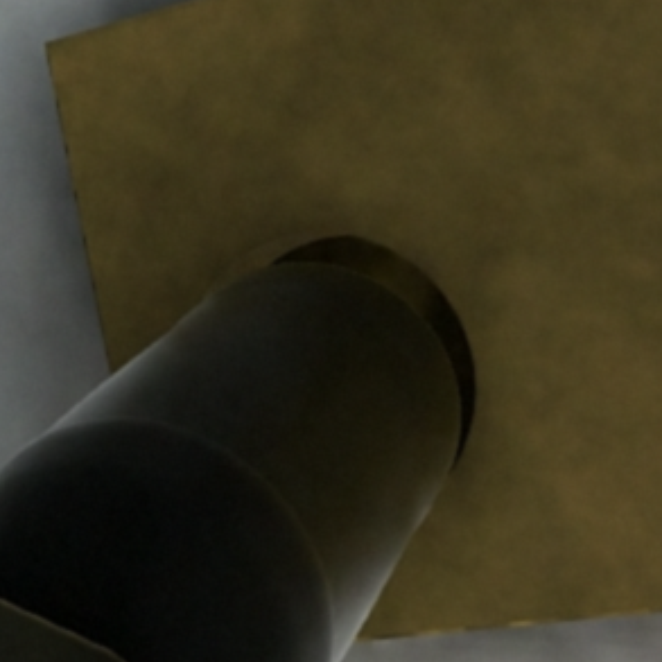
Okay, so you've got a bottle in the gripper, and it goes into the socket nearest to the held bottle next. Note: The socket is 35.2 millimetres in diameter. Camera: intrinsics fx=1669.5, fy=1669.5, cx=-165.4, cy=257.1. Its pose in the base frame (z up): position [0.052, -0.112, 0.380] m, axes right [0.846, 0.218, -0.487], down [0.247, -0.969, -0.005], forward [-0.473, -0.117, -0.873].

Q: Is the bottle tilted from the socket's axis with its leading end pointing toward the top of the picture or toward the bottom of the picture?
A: Up
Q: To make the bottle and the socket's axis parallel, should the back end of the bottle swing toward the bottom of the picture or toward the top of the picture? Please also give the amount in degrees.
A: Up, 13.9°
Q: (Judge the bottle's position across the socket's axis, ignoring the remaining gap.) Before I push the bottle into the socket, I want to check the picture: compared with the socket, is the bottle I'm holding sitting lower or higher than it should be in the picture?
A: lower
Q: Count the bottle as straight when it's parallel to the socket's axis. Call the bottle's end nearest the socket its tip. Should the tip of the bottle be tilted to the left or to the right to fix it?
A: The tip should be tilted to the left.
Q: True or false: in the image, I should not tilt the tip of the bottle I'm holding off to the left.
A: False
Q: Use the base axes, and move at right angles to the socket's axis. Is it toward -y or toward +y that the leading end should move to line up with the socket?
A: +y
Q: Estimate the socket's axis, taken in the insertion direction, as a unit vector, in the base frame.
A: [0.00, 0.00, -1.00]
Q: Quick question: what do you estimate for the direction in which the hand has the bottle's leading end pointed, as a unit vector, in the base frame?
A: [-0.03, 0.24, -0.97]
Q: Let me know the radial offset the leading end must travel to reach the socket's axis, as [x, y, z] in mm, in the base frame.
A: [-1.7, 0.8, 0.0]
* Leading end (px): (316, 397)
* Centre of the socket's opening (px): (321, 381)
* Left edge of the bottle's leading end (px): (179, 390)
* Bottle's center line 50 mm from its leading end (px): (169, 570)
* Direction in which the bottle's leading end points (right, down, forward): [0.50, -0.24, 0.83]
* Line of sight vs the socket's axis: 13.4°
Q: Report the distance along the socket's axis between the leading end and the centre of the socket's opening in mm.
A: Unclear from nearly end-on: probably 0 to 15 mm. A look from the side would help.
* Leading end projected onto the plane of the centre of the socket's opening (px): (334, 391)
